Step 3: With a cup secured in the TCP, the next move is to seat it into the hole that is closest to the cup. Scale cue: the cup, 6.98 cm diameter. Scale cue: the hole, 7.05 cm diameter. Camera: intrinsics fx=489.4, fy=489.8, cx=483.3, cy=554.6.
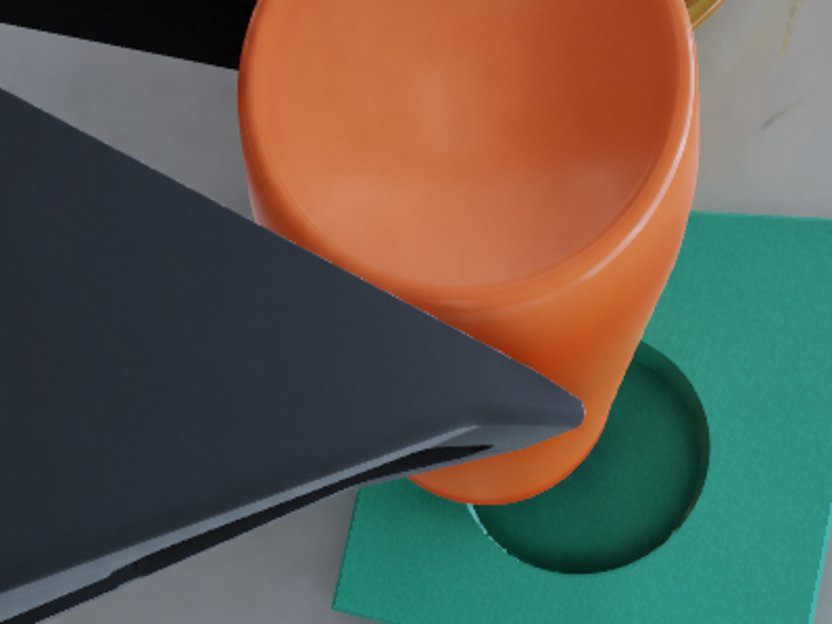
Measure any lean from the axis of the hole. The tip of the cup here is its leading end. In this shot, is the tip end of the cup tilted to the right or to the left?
It's tilted to the left.
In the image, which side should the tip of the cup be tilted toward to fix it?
Right
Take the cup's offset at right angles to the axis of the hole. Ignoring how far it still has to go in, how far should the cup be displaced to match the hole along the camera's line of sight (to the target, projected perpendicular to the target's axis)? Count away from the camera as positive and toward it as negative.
-24.1 mm
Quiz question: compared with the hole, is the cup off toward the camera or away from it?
Away from it
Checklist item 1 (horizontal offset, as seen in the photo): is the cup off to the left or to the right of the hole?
Left
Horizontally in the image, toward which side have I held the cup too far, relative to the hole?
The left.
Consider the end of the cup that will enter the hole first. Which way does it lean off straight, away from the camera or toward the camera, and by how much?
Away from the camera, 6.1°
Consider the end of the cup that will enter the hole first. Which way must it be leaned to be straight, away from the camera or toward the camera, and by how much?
Toward the camera, 6.1°
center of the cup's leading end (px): (486, 380)
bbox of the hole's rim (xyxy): [456, 330, 709, 574]
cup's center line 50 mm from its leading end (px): (478, 279)
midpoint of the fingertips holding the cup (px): (530, 247)
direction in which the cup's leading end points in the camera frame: [0.03, 0.01, 1.00]
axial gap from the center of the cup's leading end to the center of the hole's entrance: 8.0 mm
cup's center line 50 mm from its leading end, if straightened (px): (436, 263)
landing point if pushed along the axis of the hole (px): (491, 392)
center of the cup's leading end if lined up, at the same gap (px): (577, 441)
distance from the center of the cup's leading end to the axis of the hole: 31.0 mm
